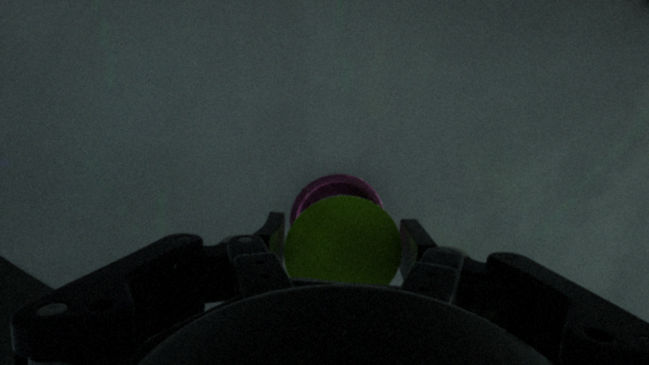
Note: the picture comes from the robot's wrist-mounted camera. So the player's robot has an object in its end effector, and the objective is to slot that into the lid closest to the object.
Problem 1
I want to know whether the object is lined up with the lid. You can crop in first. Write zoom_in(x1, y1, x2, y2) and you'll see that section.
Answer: zoom_in(290, 140, 440, 290)
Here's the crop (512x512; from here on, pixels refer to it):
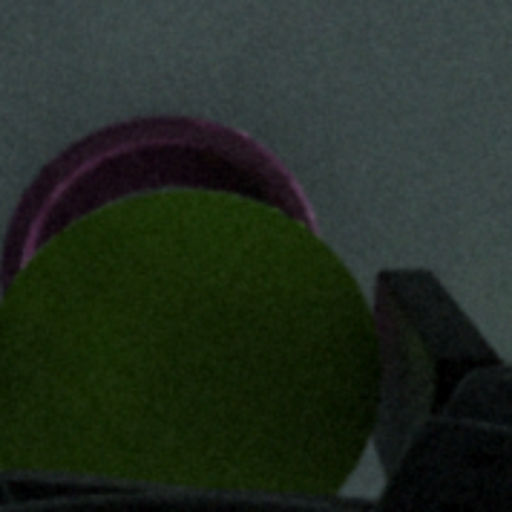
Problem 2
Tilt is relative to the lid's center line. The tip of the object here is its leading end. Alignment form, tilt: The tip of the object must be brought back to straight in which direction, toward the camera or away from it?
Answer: The tip must be brought back 4° toward the camera.
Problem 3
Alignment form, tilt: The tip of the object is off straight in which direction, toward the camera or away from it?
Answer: The tip is off straight by 4° away from the camera.
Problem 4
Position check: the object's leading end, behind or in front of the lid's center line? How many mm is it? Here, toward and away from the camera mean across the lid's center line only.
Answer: behind, 2.8 mm
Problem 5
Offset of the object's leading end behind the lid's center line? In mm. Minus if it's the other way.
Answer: 2.8
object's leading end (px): (166, 303)
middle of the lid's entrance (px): (161, 272)
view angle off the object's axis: 13°
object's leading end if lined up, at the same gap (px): (161, 285)
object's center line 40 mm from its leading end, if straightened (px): (172, 396)
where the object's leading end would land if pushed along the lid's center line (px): (165, 289)
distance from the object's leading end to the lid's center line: 2.9 mm
